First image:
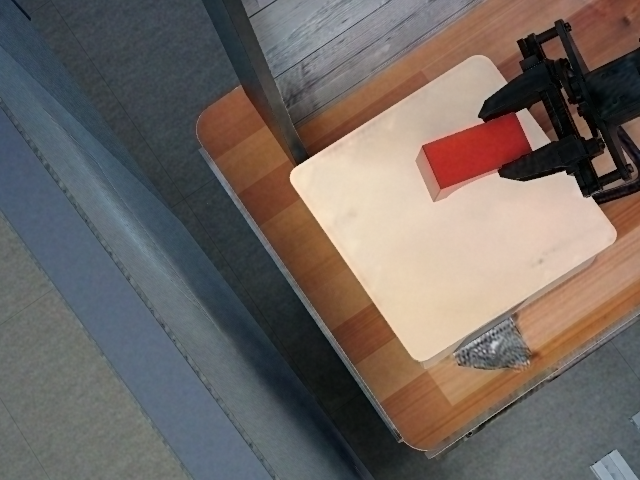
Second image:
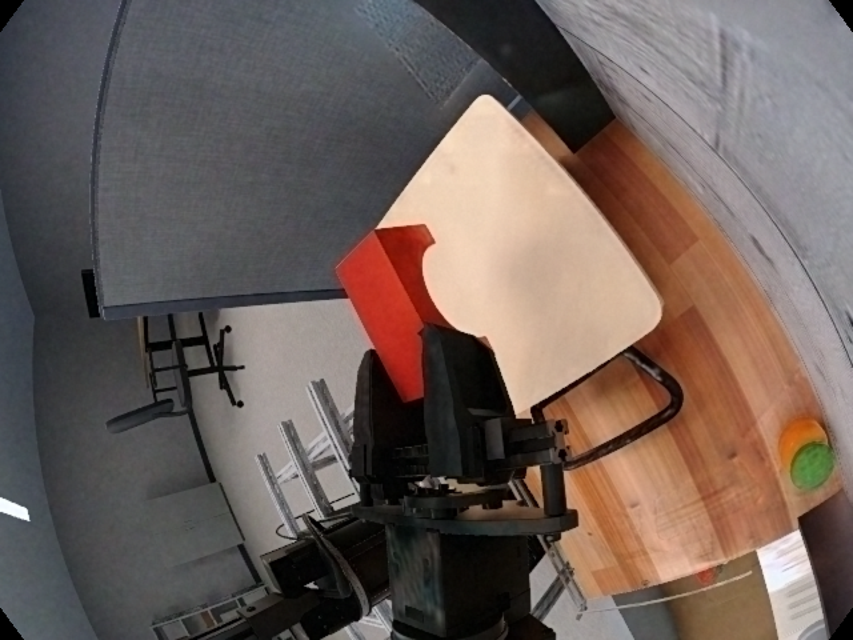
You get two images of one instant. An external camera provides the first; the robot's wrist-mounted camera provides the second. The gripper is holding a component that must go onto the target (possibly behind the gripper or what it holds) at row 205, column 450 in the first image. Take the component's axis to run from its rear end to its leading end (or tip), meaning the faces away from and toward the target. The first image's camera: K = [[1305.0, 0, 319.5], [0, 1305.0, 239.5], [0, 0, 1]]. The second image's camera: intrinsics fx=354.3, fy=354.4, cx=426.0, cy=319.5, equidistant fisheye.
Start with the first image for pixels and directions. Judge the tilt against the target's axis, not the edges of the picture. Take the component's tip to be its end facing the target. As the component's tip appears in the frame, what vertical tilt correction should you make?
Tip tilted up

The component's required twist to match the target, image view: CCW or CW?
CCW

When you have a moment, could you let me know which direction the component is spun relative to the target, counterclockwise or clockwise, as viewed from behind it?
Clockwise

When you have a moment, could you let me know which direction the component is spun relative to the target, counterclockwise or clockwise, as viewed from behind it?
Clockwise

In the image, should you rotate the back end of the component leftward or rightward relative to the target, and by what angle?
Leftward, 10°

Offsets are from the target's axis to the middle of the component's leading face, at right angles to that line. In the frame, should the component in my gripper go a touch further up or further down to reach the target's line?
down

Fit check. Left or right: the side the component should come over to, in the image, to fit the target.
Left

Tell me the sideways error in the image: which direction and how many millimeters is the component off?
Right, 12 mm

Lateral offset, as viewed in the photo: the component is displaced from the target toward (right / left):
Right
